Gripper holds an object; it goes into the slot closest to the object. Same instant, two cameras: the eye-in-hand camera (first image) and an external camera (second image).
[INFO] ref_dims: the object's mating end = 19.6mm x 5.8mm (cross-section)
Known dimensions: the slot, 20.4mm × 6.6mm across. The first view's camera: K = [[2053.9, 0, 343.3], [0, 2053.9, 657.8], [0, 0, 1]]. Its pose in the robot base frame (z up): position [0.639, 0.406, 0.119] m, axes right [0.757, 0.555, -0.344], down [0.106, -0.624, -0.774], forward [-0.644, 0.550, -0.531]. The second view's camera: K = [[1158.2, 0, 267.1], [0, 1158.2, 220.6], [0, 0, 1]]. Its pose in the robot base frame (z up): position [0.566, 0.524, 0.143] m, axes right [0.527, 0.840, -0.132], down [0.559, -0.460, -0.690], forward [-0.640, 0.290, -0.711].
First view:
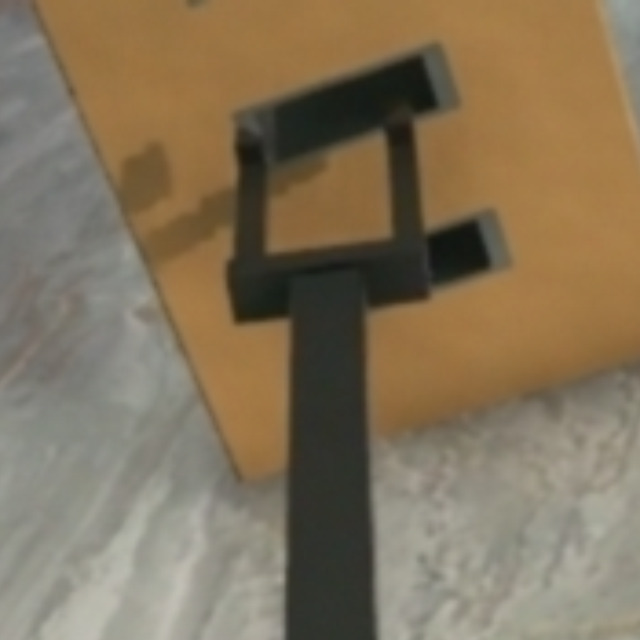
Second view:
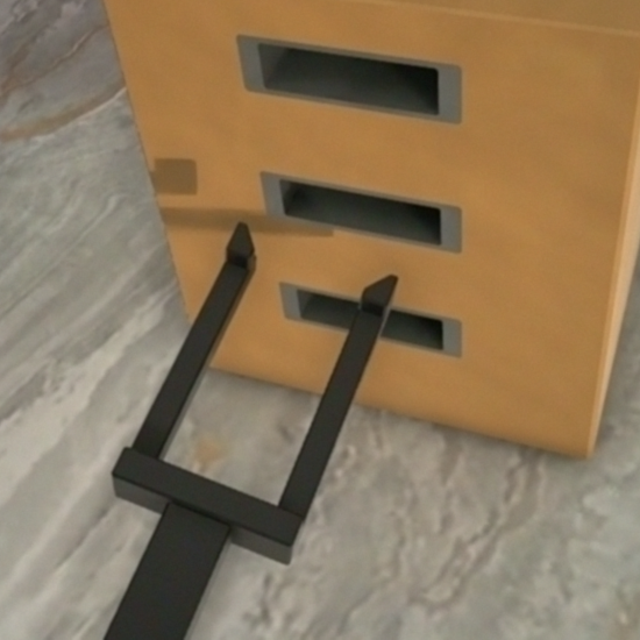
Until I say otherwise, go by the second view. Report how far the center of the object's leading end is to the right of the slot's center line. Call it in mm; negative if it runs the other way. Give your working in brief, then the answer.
Leading end at (316,261), slot at (359,212)
Gap along the axis ≈ 9.5 mm
Pushed straight in, it lands at (342,204)
Its miss has a component of 18.6 px to the left
Scale that way ≈ 8.25 px/mm
Offset = 18.6 / 8.25 = 2.3 mm
Answer: -2.3
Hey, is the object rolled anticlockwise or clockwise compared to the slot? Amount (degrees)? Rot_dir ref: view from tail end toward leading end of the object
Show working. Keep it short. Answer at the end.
Across its leading end, its midline runs from (238,233) to (396,289)
Matched to the slot, that would run from (240,243) to (397,279)
So it's rolled about 12° clockwise
Answer: 12 degrees clockwise
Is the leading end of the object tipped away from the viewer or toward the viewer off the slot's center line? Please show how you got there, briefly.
Leading end at (316,261)
30 mm back along its center line: (215,486)
If it were straight, that would be at (217,476)
The difference has a component of 10.2 px away from the viewer
At about 4.35 px/mm, that's 10.2 / 4.35 = 2.3 mm
Its tail end leans asin(2.3 / 30) = 4° that way, so its leading end points toward the viewer
Answer: toward
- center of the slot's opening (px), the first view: (346,110)
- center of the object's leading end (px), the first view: (326,139)
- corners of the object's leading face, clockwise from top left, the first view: (234,126), (411,103), (417,152), (243,174)
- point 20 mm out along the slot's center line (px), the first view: (347,174)
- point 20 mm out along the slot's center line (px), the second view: (303,338)
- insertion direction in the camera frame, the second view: [0.36, -0.70, 0.61]
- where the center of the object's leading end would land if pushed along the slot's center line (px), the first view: (326,109)
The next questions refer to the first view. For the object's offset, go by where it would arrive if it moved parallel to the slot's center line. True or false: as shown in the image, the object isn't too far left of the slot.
False
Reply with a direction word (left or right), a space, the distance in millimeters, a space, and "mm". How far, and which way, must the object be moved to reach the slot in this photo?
right 2.3 mm
